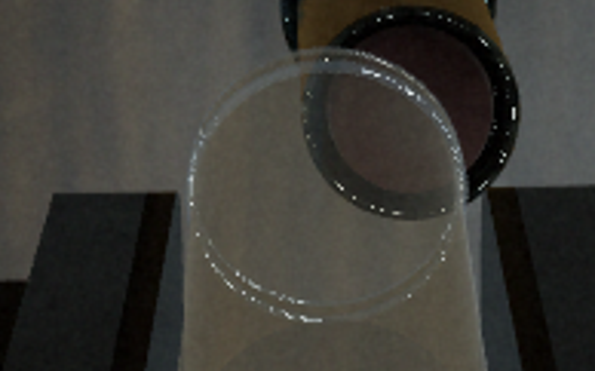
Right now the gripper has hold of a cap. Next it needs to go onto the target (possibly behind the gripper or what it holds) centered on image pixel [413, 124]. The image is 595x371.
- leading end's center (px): (326, 177)
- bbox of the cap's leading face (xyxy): [189, 46, 463, 304]
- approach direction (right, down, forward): [-0.05, -0.08, 1.00]
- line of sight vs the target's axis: 13 degrees
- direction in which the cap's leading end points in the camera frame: [-0.04, -0.21, 0.98]
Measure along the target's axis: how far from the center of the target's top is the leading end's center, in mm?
Can't tell exactly from nearly end-on: roughly 0 to 12 mm. A look from the side would settle it.
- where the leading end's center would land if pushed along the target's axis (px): (325, 159)
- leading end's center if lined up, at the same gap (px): (417, 140)
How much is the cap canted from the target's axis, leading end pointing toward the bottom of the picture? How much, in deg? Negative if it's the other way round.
-7
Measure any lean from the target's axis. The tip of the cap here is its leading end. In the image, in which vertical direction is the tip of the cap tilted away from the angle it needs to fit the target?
Up
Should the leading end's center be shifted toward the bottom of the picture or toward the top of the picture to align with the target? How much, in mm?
2 mm up
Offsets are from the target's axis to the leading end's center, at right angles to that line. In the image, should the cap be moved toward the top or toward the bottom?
Top
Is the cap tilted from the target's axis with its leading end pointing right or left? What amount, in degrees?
0 degrees
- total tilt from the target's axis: 7 degrees
